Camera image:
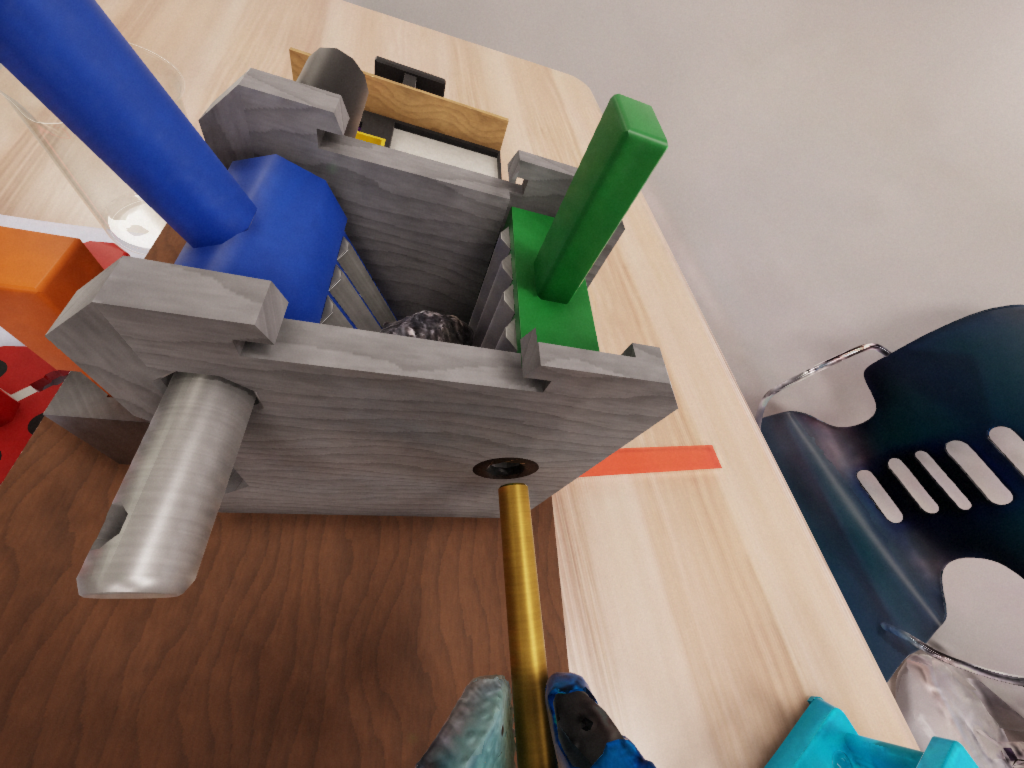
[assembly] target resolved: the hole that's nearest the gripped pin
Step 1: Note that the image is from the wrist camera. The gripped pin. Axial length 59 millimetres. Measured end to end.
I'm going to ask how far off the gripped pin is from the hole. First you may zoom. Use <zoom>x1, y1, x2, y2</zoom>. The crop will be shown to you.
<zoom>440, 410, 640, 610</zoom>
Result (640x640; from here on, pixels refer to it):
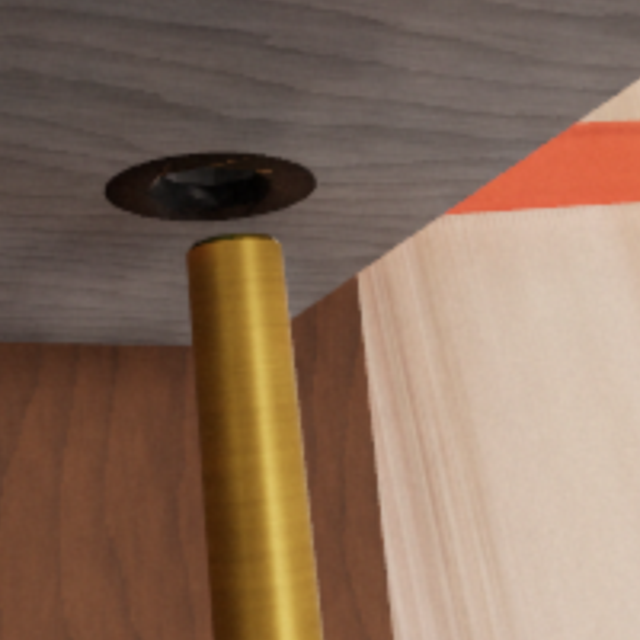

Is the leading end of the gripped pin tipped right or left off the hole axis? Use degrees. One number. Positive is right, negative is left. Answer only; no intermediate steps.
-4

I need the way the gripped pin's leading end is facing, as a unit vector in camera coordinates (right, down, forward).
[-0.09, -0.88, 0.46]

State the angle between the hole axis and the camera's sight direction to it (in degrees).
72

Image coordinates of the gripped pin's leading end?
(233, 243)

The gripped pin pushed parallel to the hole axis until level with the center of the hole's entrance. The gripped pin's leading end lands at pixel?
(231, 188)

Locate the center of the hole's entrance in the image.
(211, 187)

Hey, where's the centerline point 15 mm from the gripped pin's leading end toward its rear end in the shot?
(250, 437)

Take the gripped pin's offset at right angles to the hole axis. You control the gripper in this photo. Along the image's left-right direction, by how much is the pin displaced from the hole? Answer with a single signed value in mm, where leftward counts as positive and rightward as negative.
-1.7 mm

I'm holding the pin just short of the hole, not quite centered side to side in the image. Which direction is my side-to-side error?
Rightward.

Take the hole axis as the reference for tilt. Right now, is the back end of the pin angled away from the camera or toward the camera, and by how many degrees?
Away from the camera, 3 degrees

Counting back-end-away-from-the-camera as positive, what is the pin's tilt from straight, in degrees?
3 degrees

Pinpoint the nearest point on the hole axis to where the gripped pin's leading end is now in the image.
(212, 242)

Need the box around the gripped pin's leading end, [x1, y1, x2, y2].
[185, 231, 281, 254]
